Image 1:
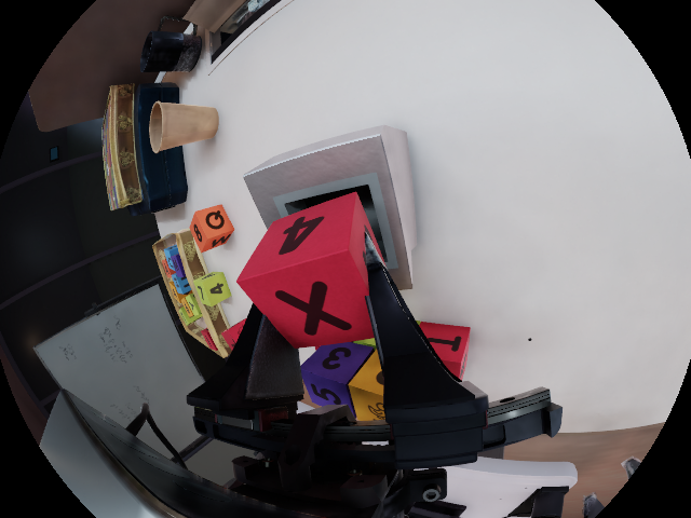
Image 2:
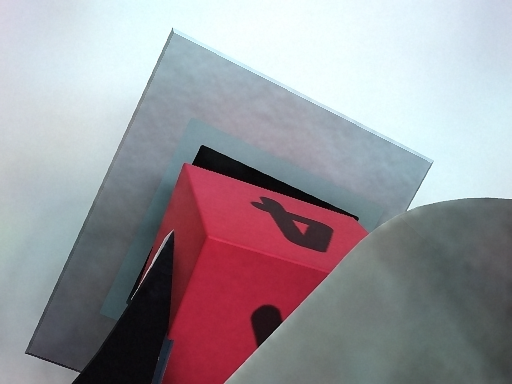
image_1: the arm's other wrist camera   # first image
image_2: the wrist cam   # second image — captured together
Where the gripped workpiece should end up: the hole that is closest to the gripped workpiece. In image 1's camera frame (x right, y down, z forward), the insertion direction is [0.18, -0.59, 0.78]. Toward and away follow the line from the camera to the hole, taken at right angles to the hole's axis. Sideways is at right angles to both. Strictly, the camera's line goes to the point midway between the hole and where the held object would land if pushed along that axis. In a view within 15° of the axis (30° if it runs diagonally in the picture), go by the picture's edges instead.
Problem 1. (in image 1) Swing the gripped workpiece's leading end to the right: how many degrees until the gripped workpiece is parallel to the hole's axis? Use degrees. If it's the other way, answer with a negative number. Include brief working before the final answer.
Leading end at [330, 243]
50 mm back along its center line: [314, 311]
If it were straight, that would be at [303, 309]
The difference has a component of 10.7 px to the right
At about 2.41 px/mm, that's 10.7 / 2.41 = 4.4 mm
Its back end leans asin(4.4 / 50) = 5° that way, so its leading end points to the left
So: 5
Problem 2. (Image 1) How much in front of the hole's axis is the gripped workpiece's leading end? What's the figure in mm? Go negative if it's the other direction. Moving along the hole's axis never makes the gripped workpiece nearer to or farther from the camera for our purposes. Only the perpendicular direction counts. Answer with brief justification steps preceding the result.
Image 1: leading end at [330, 243], hole at [337, 233]
Image 2: leading end at [239, 273], hole at [243, 260]
Let g be the gap along the axis, d the offset away from image 1's camera, and s the offset to the right in image 1
s ≈ -0.9 mm
In image 1 it looks 7.0 mm out along the axis: 0.55 g + 0.83 d = 7.0
In image 2 it looks -2.3 mm across the axis (right is positive): -0.99 d + 0.16 s = -2.3
Solving: g = 9.4 mm, d = 2.2 mm
So: -2.2
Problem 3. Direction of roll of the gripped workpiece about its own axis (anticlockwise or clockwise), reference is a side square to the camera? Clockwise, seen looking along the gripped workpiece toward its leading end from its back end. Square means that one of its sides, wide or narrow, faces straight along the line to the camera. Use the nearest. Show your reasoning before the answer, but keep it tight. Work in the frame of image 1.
Across its leading end, its midline runs from [293, 255] to [373, 231]
Square to the camera, that would run from [288, 233] to [373, 254]
So it's rolled about 36° anticlockwise
So: anticlockwise
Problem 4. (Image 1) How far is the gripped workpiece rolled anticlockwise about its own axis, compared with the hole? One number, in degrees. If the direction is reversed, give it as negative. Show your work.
Across its leading end, its midline runs from [293, 255] to [373, 231]
Matched to the hole, that would run from [291, 252] to [374, 235]
So it's rolled about 5° anticlockwise
So: 5
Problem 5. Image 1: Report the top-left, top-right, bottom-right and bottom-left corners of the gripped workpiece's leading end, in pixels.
[272, 221], [356, 190], [386, 265], [312, 284]
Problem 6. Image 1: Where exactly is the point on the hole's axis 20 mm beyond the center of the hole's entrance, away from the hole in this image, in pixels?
[329, 252]
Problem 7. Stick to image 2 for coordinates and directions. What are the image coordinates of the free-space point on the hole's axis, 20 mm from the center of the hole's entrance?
[252, 287]
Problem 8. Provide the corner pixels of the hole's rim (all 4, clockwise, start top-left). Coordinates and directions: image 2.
[201, 144], [359, 217], [281, 363], [125, 303]
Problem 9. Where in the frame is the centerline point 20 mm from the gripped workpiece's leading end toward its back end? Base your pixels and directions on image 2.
[253, 308]
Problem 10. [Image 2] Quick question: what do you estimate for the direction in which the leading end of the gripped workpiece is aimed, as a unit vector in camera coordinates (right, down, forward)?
[-0.20, -0.30, 0.93]
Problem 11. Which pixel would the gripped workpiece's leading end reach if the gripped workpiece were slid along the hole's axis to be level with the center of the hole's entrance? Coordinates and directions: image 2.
[235, 261]
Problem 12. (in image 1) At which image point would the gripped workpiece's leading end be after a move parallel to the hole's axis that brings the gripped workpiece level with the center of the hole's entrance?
[334, 235]
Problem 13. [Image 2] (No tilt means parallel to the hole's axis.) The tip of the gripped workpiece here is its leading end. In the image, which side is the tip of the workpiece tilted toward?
Left
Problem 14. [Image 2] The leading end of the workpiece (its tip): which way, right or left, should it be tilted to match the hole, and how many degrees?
Right, 2°
